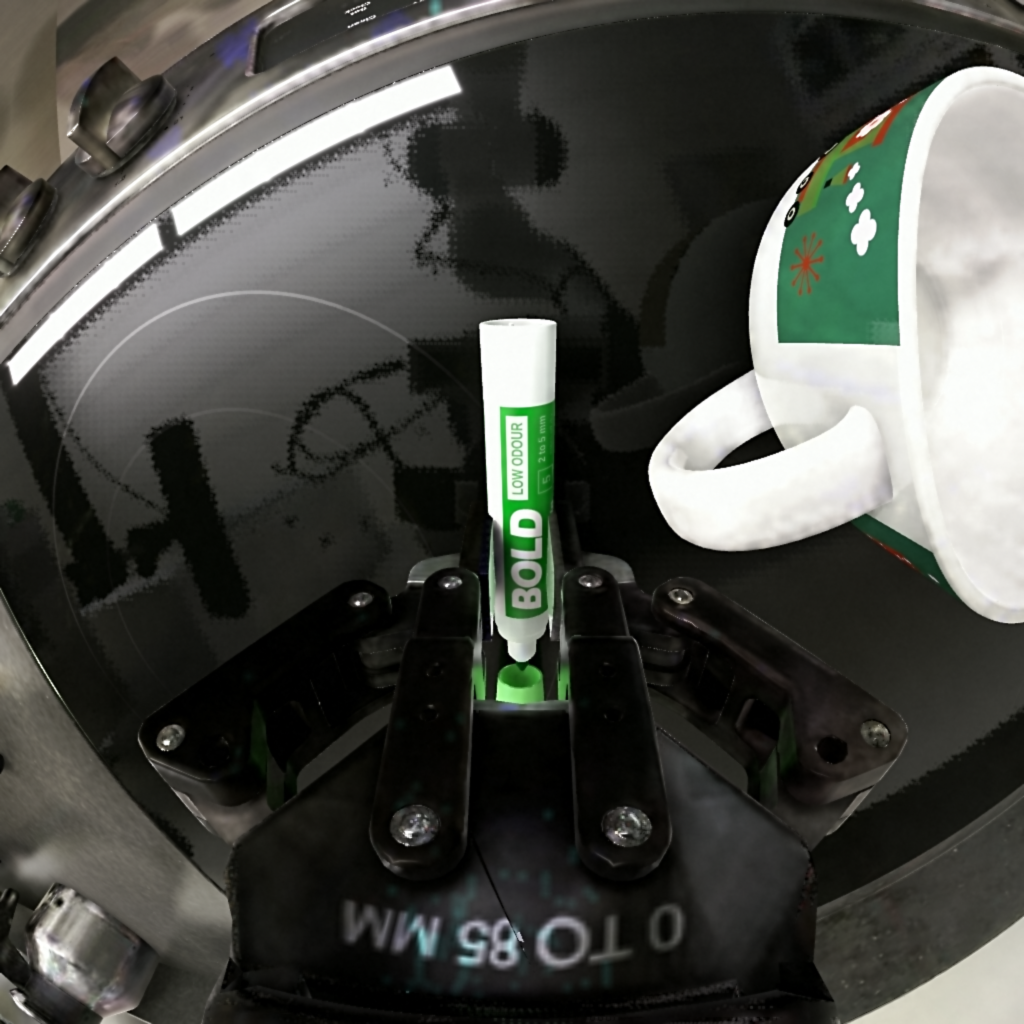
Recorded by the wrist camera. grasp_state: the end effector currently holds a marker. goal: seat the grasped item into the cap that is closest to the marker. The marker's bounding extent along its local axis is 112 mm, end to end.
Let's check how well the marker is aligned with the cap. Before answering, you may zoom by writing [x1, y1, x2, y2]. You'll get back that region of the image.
[450, 560, 600, 710]
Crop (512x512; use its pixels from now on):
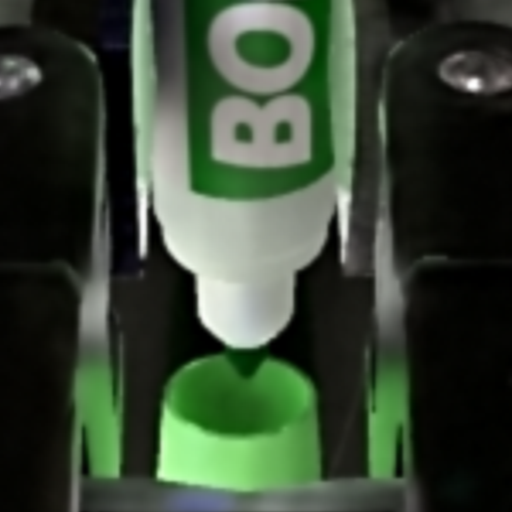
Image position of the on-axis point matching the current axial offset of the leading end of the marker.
[239, 388]
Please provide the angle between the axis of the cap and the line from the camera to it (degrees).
54°
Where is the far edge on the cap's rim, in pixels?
[240, 355]
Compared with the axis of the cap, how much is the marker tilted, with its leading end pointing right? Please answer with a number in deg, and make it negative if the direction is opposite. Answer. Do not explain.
0
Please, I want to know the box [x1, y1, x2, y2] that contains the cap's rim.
[170, 356, 308, 435]
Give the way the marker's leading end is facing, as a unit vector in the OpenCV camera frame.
[0.02, 0.89, 0.46]
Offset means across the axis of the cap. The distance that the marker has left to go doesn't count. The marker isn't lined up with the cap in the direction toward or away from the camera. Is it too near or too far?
Too far
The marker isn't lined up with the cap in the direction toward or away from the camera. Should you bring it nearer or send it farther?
Nearer
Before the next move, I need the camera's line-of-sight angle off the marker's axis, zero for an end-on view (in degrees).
45°
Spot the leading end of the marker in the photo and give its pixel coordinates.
[246, 373]
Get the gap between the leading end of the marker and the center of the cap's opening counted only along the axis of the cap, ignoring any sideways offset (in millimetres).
0.8 mm
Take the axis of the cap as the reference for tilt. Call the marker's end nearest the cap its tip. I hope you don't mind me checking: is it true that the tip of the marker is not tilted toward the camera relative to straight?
Yes
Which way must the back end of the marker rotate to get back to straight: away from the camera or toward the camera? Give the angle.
Away from the camera, 10°
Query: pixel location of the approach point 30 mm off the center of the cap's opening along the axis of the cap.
[239, 129]
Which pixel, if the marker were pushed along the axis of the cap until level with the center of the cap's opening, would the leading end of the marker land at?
[246, 379]
